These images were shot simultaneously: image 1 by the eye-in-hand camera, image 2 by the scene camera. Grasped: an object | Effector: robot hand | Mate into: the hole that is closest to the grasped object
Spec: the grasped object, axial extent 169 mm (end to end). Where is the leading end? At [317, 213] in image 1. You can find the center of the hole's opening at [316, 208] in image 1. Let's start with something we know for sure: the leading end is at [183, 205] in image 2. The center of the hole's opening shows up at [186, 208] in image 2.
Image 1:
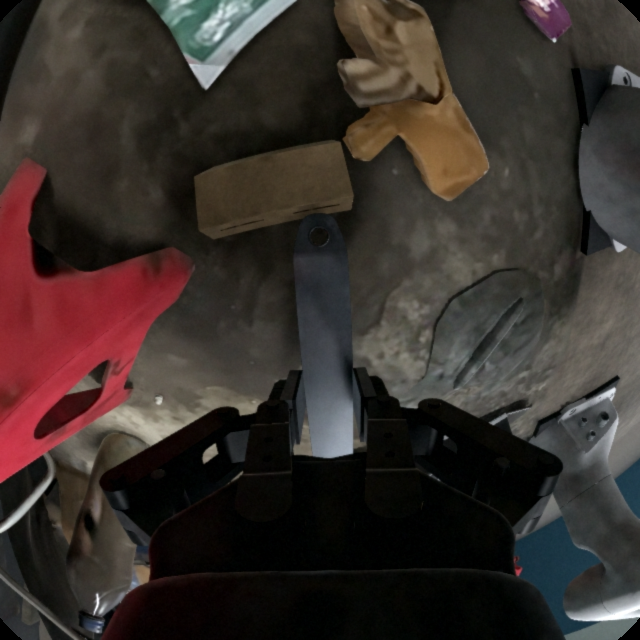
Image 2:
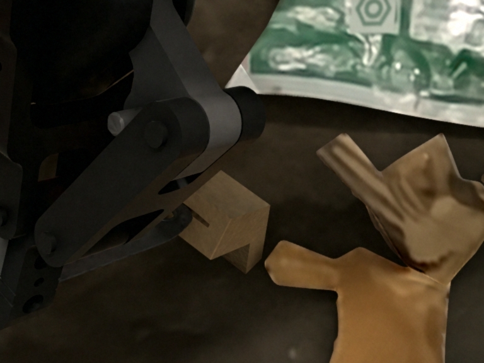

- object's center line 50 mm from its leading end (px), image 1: [324, 317]
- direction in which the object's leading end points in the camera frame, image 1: [-0.07, -0.98, -0.20]
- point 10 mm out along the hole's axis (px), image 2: [171, 213]
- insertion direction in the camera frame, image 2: [0.49, -0.14, 0.86]
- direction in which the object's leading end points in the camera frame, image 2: [0.64, -0.21, 0.74]
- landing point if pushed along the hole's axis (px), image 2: [188, 204]
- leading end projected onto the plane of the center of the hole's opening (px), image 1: [316, 207]
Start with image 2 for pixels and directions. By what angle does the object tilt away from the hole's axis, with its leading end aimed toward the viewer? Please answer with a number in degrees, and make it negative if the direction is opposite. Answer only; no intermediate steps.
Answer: 12
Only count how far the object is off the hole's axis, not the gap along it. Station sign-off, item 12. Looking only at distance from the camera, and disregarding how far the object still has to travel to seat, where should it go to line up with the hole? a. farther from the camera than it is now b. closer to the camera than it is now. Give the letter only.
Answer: a
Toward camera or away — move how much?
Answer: 1.5 mm away from the camera.
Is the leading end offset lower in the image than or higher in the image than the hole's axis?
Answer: higher
